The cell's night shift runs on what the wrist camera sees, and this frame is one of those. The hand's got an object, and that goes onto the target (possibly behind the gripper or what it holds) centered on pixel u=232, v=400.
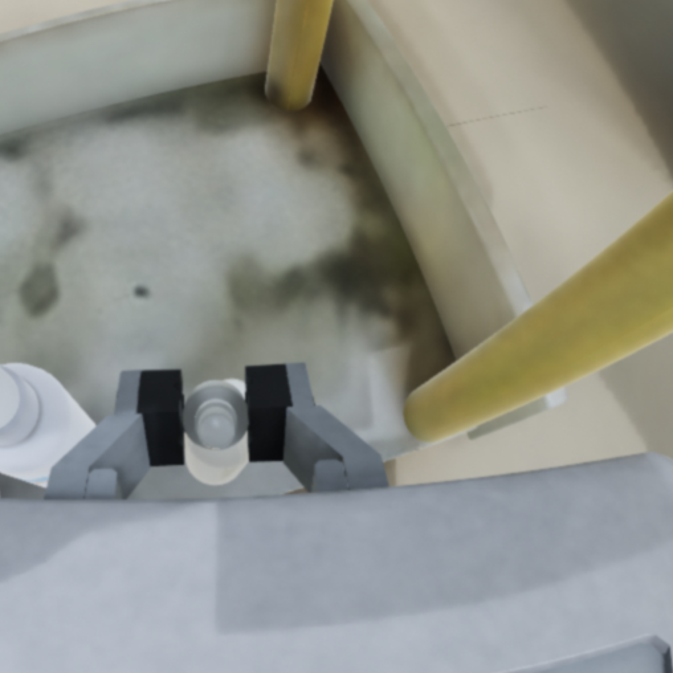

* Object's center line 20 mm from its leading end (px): (215, 423)
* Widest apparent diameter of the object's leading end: 62 px
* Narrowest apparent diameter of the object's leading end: 61 px

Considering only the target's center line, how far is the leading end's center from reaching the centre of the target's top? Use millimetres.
Can't tell exactly from nearly end-on: about 0 to 7 mm. A side view would help.
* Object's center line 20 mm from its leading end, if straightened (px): (219, 393)
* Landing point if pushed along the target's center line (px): (215, 412)

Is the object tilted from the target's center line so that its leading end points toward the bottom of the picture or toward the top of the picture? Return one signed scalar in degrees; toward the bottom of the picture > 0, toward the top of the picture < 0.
-19

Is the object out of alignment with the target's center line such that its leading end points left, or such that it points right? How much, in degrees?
2° right

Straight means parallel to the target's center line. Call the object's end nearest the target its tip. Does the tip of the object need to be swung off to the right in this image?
No.

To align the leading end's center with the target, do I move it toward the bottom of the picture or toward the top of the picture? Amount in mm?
3.2 mm up
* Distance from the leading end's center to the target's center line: 5.6 mm
